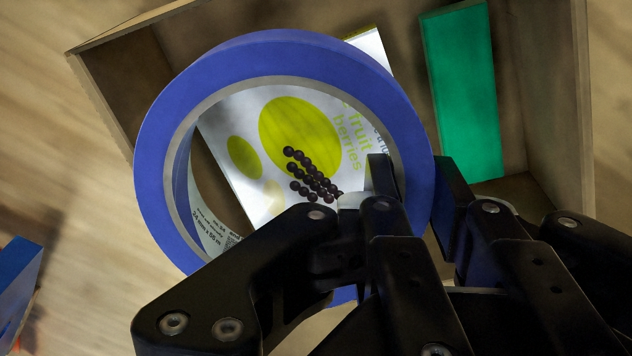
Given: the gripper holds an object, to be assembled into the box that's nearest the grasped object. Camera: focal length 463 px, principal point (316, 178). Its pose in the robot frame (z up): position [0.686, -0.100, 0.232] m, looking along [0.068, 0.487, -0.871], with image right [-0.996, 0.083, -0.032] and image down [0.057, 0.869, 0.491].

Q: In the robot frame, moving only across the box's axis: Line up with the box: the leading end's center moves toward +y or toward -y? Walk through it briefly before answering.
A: Move to the right ≈ 26.7 mm, along [-0.99, 0.11, 0.00]
Move away from the viewer ≈ 1.2 mm, along [0.11, 0.99, 0.00]
y: 26.7 × 0.11 + 1.2 × 0.99 = 4.1 mm
Final answer: +y

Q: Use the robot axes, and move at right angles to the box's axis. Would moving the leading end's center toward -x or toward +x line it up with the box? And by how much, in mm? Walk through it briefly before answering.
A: Move to the right ≈ 26.7 mm, along [-0.99, 0.11, 0.00]
Move away from the viewer ≈ 1.2 mm, along [0.11, 0.99, 0.00]
x: 26.7 × -0.99 + 1.2 × 0.11 = -26.3 mm
Final answer: 26.3 mm -x

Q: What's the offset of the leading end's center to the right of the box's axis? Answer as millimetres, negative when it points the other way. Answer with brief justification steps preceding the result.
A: Leading end at (289, 166), box at (357, 166)
Gap along the axis ≈ 4.2 mm
Pushed straight in, it lands at (290, 161)
Its miss has a component of 67.6 px to the left
Scale that way ≈ 2.53 px/mm
Offset = 67.6 / 2.53 = 26.7 mm
Final answer: -26.7

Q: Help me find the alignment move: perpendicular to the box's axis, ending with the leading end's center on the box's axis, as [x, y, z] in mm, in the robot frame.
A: [-26.4, 4.0, 0.0]

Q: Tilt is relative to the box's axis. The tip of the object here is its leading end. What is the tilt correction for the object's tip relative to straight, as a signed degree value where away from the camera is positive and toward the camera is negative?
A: -4°

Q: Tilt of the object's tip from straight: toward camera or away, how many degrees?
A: Away, 4°

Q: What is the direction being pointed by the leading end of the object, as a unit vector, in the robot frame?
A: [0.02, 0.07, -1.00]
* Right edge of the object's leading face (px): (422, 170)
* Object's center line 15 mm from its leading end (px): (286, 183)
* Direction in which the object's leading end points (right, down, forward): [0.02, -0.43, 0.90]
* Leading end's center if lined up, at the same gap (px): (358, 171)
